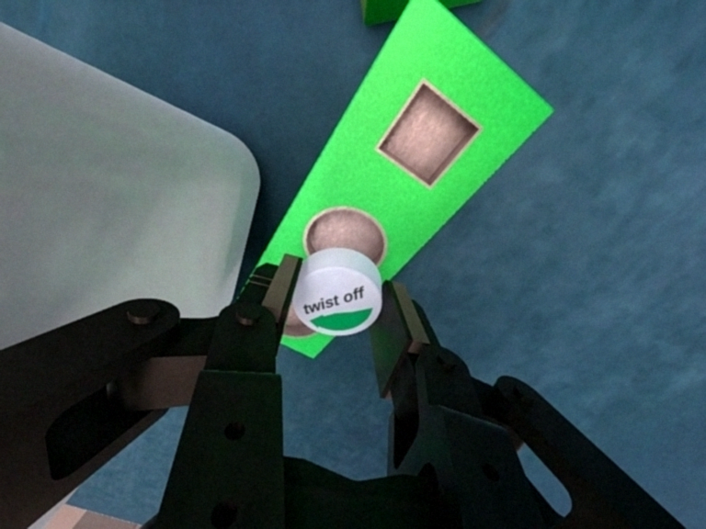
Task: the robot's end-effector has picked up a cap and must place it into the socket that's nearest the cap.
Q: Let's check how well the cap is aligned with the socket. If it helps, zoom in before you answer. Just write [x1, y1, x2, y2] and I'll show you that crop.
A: [250, 150, 430, 330]
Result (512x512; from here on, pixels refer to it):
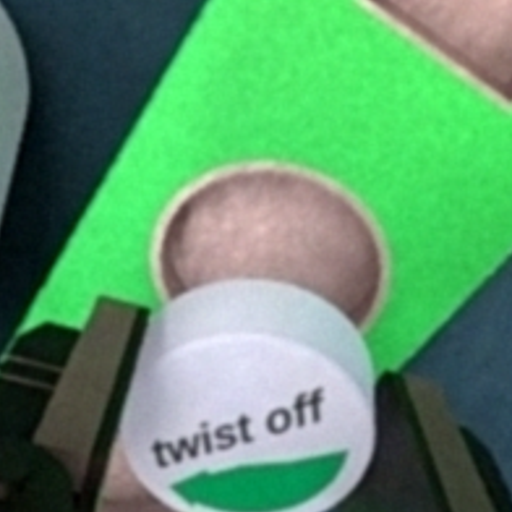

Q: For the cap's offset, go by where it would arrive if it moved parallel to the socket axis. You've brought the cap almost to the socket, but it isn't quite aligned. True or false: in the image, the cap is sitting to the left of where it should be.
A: False

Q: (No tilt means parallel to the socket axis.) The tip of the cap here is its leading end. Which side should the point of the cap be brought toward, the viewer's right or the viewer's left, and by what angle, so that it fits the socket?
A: The viewer's right, 4.3°

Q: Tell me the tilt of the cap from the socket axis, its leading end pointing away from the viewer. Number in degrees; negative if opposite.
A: 2.6

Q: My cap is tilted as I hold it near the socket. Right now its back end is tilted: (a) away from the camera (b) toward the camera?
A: b

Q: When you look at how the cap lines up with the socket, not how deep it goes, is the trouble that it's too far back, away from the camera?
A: Yes

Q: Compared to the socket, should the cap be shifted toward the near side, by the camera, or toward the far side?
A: Toward the near side, 4 mm.

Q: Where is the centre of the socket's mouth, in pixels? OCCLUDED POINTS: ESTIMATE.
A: (269, 272)

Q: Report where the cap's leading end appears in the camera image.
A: (251, 382)

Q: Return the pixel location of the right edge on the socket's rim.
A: (377, 294)

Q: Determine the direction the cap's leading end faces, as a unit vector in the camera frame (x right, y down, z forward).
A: [0.00, -0.55, 0.83]

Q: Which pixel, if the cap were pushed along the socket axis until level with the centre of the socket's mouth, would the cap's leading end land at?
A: (269, 292)
